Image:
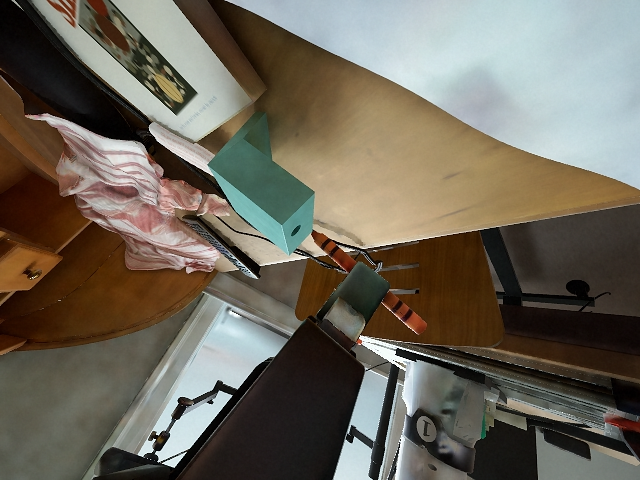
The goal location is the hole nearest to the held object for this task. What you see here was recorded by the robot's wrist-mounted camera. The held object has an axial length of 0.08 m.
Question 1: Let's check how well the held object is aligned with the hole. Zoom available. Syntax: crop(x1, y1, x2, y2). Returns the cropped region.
crop(260, 180, 360, 280)
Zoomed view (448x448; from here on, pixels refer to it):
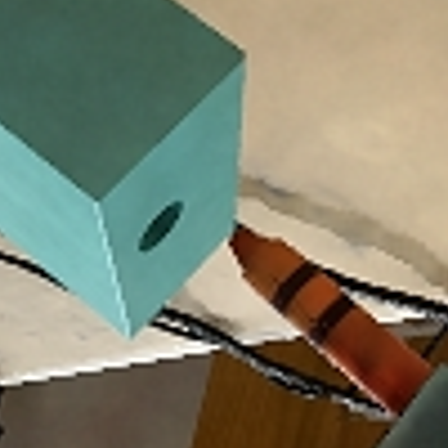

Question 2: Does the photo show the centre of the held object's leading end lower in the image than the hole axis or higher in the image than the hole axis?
Higher

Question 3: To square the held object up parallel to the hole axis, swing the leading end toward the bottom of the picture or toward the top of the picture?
Down
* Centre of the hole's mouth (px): (161, 226)
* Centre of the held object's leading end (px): (234, 235)
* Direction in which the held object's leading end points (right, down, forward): [-0.73, -0.64, 0.23]
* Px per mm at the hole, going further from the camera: 2.2
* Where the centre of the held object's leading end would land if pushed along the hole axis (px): (185, 196)
